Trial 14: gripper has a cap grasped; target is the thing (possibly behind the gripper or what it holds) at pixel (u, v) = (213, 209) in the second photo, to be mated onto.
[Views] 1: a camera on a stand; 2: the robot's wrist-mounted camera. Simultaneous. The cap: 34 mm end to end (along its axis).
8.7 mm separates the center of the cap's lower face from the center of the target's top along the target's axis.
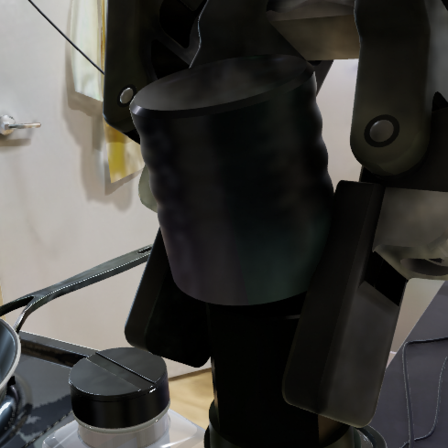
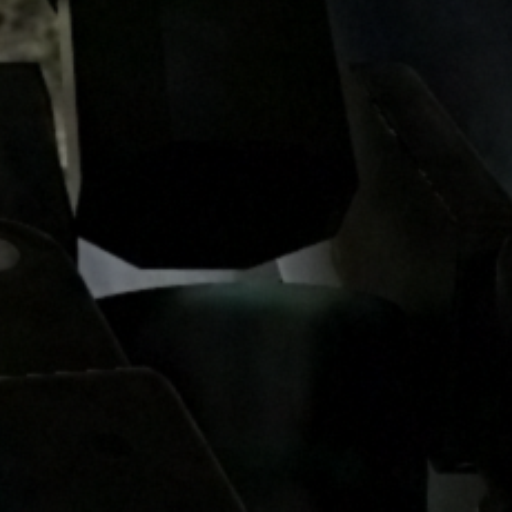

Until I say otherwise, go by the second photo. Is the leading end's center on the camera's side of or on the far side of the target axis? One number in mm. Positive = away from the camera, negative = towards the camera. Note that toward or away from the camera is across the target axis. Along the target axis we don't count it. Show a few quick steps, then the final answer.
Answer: The second photo: leading end at x=222, y=325, target at x=213, y=209
The first photo: leading end at x=255, y=257, target at x=270, y=293
Let g be the gap along the axis, d the offset away from the second photo's camera, and s the offset to the right in the second photo
s ≈ -0.4 mm
In the second photo it looks 9.8 mm out along the axis: 0.89 g + 0.45 d = 9.8
In the first photo it looks 6.4 mm out along the axis: 0.92 g - 0.35 d - 0.16 s = 6.4
Solving: g = 8.7 mm, d = 4.7 mm
Answer: 4.7
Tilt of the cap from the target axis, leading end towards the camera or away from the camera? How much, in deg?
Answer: Towards, 11°
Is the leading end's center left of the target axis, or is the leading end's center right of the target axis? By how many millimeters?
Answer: Left, 0.4 mm
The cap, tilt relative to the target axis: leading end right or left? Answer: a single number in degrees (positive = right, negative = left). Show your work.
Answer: Leading end at x=222, y=325
10 mm back along its center line: x=233, y=447
If it were straight, that would be at x=236, y=441
The difference has a component of 4.0 px left
At about 12.1 px/mm, that's 4.0 / 12.1 = 0.3 mm
Its rear end leans asin(0.3 / 10) = 2° that way, so its leading end points right
Answer: 2
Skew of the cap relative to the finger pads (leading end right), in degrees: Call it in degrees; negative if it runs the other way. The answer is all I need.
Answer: 0
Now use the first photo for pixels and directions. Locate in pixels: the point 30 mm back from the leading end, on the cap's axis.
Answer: x=223, y=102
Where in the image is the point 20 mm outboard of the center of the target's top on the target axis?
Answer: x=263, y=191
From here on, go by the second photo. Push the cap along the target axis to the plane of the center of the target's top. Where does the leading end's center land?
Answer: x=211, y=233
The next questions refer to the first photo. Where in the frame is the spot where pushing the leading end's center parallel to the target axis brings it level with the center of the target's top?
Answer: x=258, y=302
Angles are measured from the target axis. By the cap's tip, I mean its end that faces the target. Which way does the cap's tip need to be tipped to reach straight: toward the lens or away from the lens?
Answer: Toward the lens, by 9°.
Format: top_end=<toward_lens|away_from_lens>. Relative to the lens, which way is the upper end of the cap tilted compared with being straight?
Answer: top_end=toward_lens
